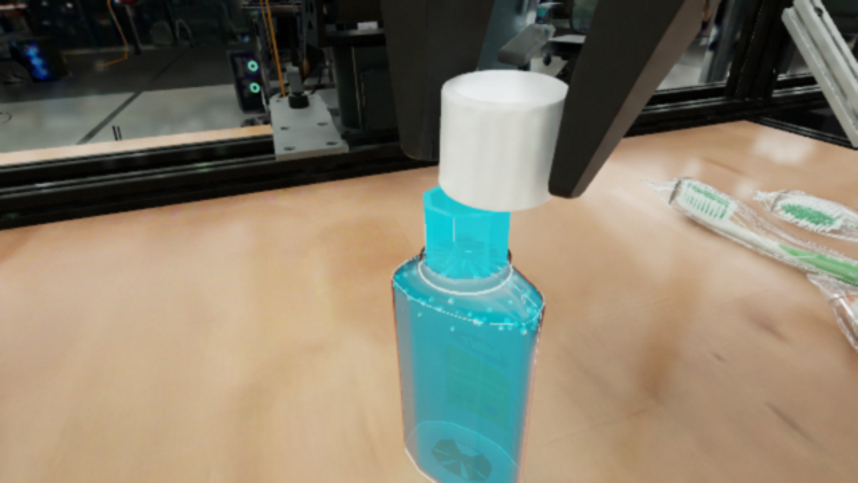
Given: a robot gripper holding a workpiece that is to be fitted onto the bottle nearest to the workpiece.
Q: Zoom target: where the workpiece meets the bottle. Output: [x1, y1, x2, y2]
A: [340, 50, 600, 310]
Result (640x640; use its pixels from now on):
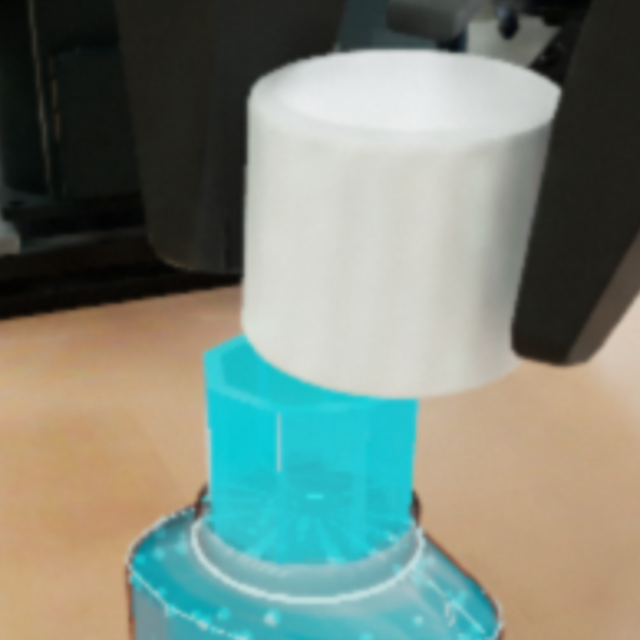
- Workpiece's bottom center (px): (387, 323)
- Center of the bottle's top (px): (308, 365)
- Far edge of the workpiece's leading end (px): (386, 262)
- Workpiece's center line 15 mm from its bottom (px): (402, 135)
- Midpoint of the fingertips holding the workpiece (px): (364, 306)
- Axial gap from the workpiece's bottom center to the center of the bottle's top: 0.0037 m
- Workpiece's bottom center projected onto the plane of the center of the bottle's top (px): (384, 366)
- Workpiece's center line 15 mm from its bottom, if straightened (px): (398, 130)

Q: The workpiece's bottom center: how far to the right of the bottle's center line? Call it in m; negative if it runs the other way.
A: 0.0062

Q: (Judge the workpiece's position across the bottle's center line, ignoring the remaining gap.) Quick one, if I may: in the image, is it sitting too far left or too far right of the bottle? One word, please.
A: right

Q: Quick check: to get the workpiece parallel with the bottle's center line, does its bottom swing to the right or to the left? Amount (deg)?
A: Right, 1°

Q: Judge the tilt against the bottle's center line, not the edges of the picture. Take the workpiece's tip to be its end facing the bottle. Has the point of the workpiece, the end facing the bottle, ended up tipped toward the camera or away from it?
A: Away from it

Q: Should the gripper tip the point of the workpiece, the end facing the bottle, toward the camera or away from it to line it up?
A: Toward the camera
